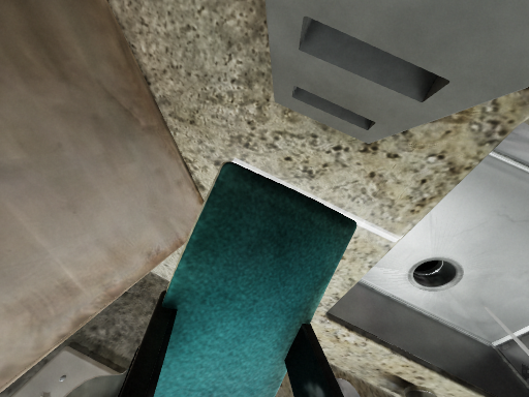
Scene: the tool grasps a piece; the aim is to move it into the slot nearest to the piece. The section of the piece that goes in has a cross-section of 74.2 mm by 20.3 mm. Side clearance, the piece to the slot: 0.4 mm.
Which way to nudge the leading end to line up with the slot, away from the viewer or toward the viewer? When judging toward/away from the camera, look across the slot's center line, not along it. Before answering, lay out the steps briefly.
Leading end at (297, 192), slot at (368, 63)
Gap along the axis ≈ 72.0 mm
Pushed straight in, it lands at (378, 28)
Its miss has a component of 36.7 px toward the viewer
Scale that way ≈ 1.99 px/mm
Offset = 36.7 / 1.99 = 18.4 mm
Answer: Away
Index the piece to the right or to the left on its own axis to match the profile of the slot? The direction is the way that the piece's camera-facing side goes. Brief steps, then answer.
Across its leading end, its midline runs from (227, 159) to (348, 216)
Matched to the slot, that would run from (230, 162) to (366, 222)
So it's rolled about 22° to the right
Answer: Left
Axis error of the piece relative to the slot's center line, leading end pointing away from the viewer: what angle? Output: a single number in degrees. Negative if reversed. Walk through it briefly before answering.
Leading end at (297, 192)
50 mm back along its center line: (254, 285)
If it were straight, that would be at (254, 278)
The difference has a component of 6.1 px toward the viewer
At about 1.25 px/mm, that's 6.1 / 1.25 = 4.9 mm
Its rear end leans asin(4.9 / 50) = 6° that way, so its leading end points away from the viewer
Answer: 6
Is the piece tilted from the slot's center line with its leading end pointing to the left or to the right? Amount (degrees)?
2° left
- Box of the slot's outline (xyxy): [298, 19, 445, 102]
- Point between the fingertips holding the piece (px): (236, 307)
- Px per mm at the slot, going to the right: 2.1
